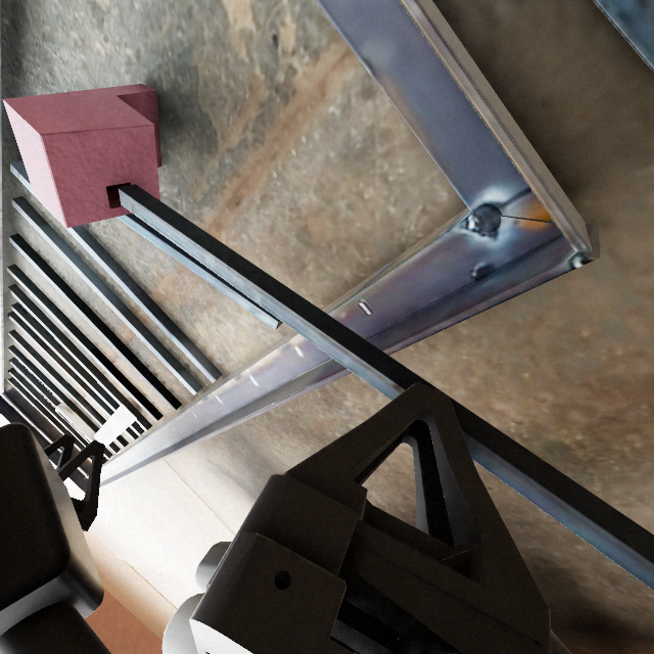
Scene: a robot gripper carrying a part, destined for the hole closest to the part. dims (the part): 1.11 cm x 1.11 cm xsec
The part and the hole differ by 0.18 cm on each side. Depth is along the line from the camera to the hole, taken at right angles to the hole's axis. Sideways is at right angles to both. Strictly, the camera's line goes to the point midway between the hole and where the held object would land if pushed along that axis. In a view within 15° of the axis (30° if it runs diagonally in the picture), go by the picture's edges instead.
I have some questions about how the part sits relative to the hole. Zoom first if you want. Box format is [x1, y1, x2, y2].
[90, 140, 200, 250]
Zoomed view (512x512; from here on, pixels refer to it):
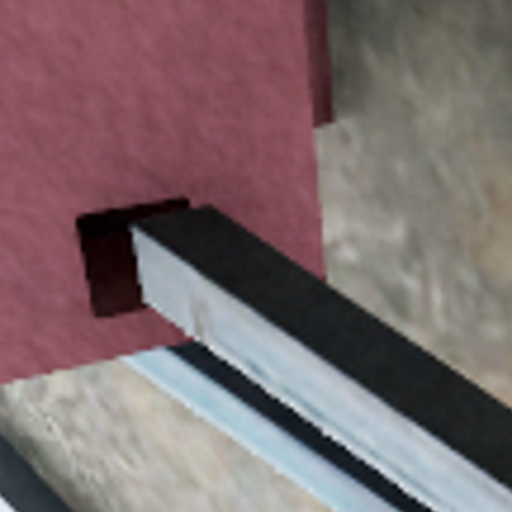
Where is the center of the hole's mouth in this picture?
[141, 258]
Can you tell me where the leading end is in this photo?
[177, 252]
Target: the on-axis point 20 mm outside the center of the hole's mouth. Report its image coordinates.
[224, 334]
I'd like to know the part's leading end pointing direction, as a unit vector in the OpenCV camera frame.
[-0.77, -0.53, 0.35]
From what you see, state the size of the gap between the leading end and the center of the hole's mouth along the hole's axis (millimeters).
7.1
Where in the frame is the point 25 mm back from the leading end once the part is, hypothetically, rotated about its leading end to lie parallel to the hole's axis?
[284, 349]
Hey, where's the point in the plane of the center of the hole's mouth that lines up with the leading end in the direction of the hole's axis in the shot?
[147, 225]
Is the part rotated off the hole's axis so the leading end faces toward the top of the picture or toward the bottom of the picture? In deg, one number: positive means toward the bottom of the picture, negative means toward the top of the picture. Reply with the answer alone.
+5
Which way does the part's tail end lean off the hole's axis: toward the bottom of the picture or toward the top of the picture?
up
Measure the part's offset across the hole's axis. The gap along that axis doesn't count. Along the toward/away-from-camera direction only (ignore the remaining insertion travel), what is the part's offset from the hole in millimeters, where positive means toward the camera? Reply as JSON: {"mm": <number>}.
{"mm": 2.6}
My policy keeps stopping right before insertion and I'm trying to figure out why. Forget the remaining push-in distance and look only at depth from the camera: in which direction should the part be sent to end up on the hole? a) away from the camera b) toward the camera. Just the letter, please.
a
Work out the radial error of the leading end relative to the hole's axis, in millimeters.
4.4
